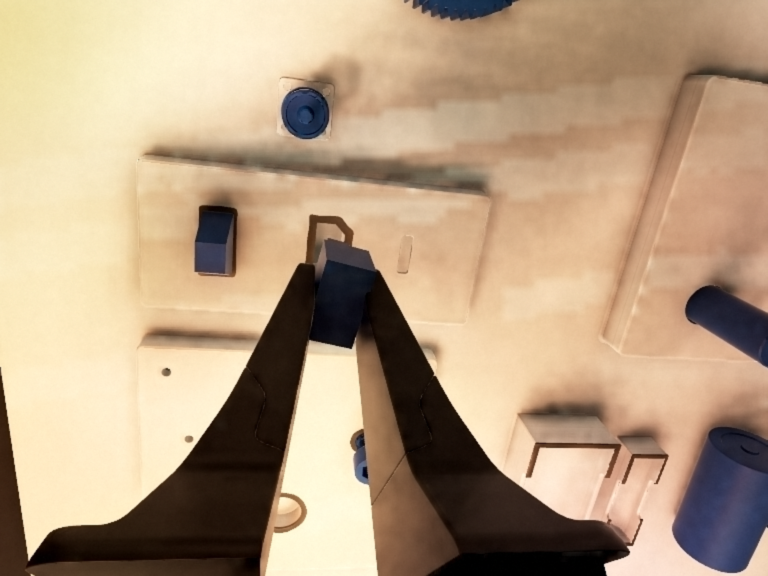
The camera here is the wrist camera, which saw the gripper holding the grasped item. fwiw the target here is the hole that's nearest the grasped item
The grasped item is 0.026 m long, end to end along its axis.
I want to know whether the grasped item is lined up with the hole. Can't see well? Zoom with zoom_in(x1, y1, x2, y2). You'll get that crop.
zoom_in(220, 180, 410, 370)
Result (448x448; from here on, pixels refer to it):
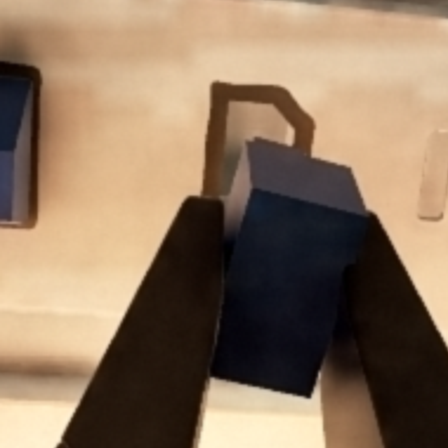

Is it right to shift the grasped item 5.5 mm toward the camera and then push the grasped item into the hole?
Not yet. That move goes the wrong way. Shift the grasped item 5.5 mm away from the camera. Then guide it straight in.
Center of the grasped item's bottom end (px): [267, 208]
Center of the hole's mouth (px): [257, 164]
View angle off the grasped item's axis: 20 deg
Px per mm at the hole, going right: 6.8
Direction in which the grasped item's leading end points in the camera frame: [-0.14, -0.37, 0.92]
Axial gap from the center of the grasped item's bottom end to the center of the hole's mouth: 34.4 mm
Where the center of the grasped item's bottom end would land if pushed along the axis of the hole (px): [254, 128]
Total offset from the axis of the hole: 5.5 mm
